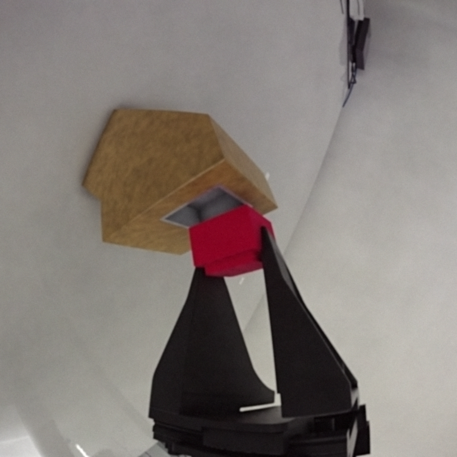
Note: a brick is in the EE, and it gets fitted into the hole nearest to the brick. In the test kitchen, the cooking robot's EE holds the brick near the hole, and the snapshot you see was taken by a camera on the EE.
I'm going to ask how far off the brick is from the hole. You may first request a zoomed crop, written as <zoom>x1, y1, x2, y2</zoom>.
<zoom>120, 120, 350, 350</zoom>
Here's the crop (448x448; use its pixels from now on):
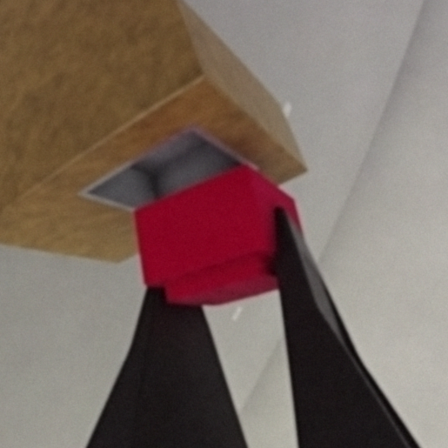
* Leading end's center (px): [218, 203]
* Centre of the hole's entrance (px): [172, 180]
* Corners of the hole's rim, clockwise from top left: [86, 192], [191, 129], [250, 169], [159, 216]
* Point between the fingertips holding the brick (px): [231, 240]
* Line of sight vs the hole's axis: 64.0°
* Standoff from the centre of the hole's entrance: 9.5 mm
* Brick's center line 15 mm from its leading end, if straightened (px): [235, 257]
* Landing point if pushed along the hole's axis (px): [208, 172]
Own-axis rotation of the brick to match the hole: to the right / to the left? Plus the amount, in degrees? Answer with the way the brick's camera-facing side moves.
0.3° right
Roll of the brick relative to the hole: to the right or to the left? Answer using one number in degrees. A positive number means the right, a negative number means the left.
-0.3
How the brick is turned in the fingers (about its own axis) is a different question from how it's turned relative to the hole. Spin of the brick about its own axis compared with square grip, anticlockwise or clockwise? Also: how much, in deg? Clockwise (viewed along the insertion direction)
0.4° anticlockwise
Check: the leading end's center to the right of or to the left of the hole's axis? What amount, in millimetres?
9.8 mm right
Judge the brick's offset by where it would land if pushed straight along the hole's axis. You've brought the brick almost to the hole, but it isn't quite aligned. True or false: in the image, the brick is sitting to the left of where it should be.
False
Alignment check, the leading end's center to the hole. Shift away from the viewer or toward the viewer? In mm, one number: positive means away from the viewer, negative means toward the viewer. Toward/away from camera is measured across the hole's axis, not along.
-1.9
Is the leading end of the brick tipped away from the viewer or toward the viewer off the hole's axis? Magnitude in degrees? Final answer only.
0.6° toward
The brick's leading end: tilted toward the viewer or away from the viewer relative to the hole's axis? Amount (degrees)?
0.6° toward
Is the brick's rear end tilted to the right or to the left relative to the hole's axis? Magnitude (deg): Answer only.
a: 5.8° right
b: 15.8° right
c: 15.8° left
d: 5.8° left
d
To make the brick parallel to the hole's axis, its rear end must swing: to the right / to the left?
Right
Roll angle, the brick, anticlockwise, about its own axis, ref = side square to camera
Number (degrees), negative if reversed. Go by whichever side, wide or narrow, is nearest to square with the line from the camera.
+25.0
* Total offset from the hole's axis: 10.0 mm
